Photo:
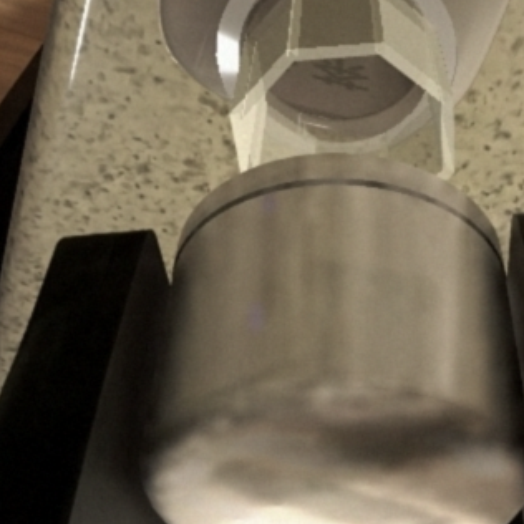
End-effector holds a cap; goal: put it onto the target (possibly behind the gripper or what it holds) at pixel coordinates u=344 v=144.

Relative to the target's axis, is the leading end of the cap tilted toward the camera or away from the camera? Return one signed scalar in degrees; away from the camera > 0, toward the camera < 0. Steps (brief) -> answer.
Leading end at [341, 268]
20 mm back along its center line: [339, 467]
If it were straight, that would be at [342, 444]
The difference has a component of 24.7 px away from the camera
At about 8.21 px/mm, that's 24.7 / 8.21 = 3.0 mm
Its tail end leans asin(3.0 / 20) = 9° that way, so its leading end points toward the camera
=> -9
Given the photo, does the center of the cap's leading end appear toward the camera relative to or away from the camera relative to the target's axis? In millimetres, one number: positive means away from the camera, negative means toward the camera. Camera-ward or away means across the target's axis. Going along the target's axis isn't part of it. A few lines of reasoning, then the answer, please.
Leading end at [341, 268], target at [344, 144]
Gap along the axis ≈ 18.2 mm
Pushed straight on, it lands at [341, 162]
Its miss has a component of 18.0 px away from the camera
Scale that way ≈ 7.35 px/mm
Offset = 18.0 / 7.35 = 2.4 mm
=> 2.4
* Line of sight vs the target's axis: 33°
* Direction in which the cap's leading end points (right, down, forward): [-0.04, -0.67, 0.74]
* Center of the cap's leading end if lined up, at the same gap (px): [345, 249]
